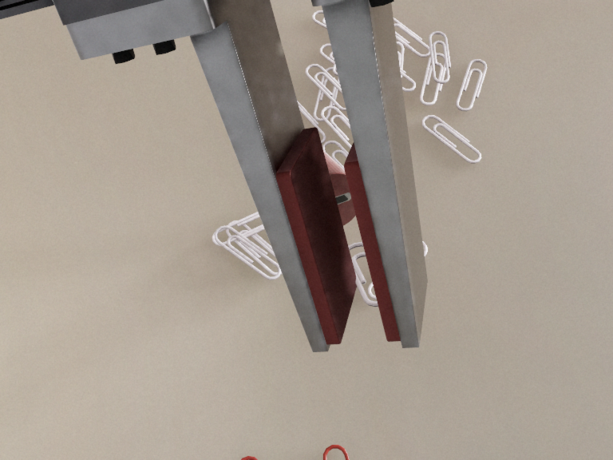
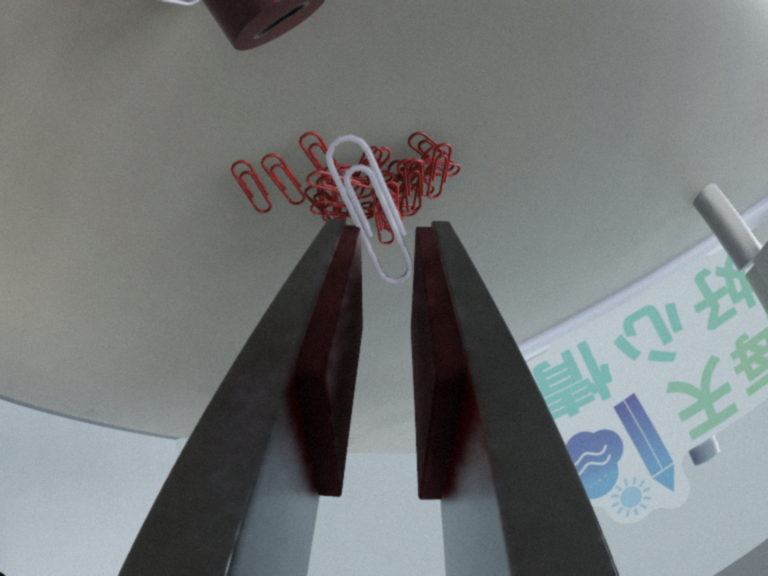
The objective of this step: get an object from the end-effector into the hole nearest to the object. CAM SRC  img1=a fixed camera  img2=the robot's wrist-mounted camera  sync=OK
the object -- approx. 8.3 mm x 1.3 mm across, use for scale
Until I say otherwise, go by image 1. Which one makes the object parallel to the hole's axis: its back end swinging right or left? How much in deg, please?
Right, 7°
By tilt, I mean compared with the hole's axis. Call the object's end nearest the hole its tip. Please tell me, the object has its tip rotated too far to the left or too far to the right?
Too far to the right.
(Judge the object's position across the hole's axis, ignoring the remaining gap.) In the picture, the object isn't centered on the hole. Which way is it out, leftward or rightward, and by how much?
Leftward, 2.1 mm
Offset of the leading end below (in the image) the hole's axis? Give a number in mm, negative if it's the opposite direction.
3.2
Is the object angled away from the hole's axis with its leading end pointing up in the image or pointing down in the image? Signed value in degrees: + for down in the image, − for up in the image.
-1
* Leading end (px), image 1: [354, 244]
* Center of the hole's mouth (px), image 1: [334, 201]
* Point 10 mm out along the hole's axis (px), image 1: [345, 214]
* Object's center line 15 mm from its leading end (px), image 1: [368, 271]
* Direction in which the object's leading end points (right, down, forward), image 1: [-0.16, -0.43, 0.89]
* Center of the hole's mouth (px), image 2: [280, 19]
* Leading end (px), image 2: [339, 136]
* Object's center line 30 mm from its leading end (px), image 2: [404, 280]
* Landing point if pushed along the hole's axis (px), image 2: [271, 31]
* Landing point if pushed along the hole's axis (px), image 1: [327, 212]
